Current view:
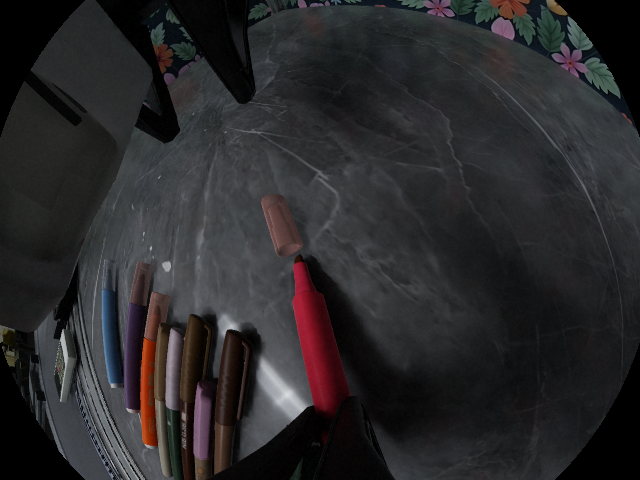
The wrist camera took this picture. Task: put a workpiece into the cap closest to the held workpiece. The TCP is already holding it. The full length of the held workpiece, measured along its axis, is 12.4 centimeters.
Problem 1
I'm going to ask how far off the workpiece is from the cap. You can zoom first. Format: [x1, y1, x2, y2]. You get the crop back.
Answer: [240, 210, 340, 310]
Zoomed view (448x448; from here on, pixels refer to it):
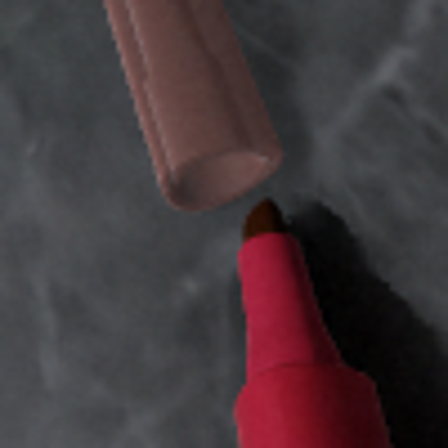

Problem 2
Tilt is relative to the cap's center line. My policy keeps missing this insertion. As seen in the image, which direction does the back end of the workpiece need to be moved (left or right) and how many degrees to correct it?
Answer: Right, 7.4 degrees

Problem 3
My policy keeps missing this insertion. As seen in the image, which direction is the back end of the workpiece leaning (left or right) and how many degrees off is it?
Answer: Left, 7.4 degrees

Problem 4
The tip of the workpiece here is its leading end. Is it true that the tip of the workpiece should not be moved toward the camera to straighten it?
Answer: No

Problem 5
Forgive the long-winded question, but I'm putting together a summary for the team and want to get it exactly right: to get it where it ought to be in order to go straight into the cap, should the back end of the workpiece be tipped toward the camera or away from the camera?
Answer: Away

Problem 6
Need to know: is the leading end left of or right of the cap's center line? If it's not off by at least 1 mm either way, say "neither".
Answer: right

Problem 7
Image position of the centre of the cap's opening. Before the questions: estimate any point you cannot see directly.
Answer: [220, 178]

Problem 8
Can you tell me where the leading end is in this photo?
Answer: [261, 200]

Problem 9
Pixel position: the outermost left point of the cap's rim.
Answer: [178, 194]

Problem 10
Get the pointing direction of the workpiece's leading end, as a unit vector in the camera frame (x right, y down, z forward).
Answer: [-0.22, -0.74, 0.64]

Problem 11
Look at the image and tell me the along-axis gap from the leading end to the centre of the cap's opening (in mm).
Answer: 4.2 mm

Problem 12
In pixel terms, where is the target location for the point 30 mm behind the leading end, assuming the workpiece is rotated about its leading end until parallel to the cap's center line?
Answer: [352, 432]

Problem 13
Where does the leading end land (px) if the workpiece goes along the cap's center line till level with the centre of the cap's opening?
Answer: [250, 170]
